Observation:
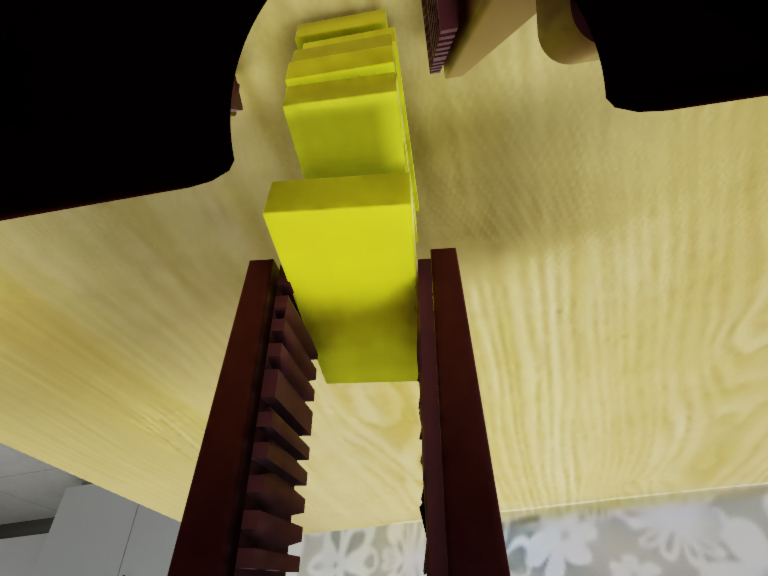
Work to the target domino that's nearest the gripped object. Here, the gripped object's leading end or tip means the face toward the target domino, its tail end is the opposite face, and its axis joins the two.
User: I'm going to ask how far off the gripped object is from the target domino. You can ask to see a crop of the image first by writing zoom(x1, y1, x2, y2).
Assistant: zoom(110, 10, 580, 480)
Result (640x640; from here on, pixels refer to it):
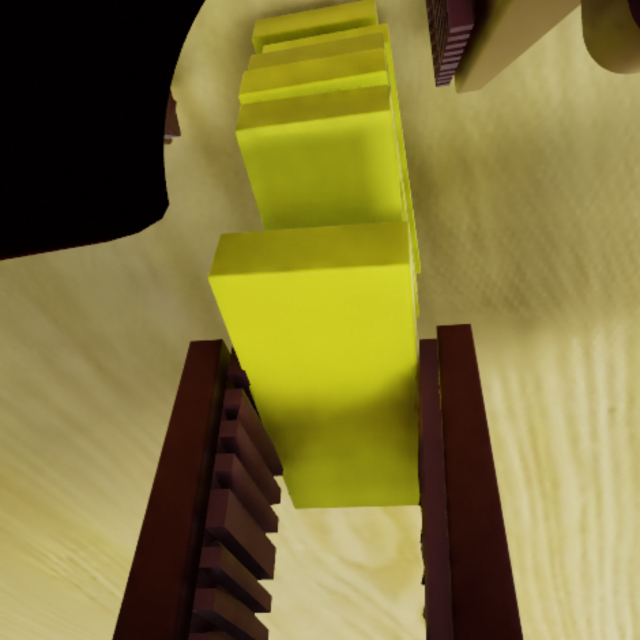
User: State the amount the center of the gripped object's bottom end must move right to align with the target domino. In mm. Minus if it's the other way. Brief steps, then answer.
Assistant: Leading end at (342, 370), target domino at (340, 261)
Gap along the axis ≈ 21.6 mm
Pushed straight on, it lands at (342, 264)
Its miss has a component of 2.1 px right
Scale that way ≈ 6.58 px/mm
Offset = 2.1 / 6.58 = 0.3 mm
Final answer: -0.3
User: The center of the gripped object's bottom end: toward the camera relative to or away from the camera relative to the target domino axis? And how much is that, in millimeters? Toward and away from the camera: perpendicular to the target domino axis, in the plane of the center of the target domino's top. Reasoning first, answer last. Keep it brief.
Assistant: Leading end at (342, 370), target domino at (340, 261)
Gap along the axis ≈ 21.6 mm
Pushed straight on, it lands at (342, 264)
Its miss has a component of 2.8 px away from the camera
Scale that way ≈ 5.19 px/mm
Offset = 2.8 / 5.19 = 0.5 mm
Final answer: away, 0.5 mm
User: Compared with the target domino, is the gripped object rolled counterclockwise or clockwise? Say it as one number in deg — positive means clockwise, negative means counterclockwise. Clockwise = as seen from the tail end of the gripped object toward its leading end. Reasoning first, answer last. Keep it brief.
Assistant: Across its leading end, its midline runs from (267, 373) to (419, 366)
Matched to the target domino, that would run from (267, 374) to (419, 365)
So it's rolled about 1° clockwise
Final answer: +1
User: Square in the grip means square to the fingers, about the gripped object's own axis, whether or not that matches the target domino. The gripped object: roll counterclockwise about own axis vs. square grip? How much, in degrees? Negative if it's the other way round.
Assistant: -1
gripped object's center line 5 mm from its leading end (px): (340, 399)
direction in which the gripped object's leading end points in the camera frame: [0.03, -0.75, 0.66]
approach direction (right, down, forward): [-0.03, -0.76, 0.65]
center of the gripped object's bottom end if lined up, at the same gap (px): (340, 367)
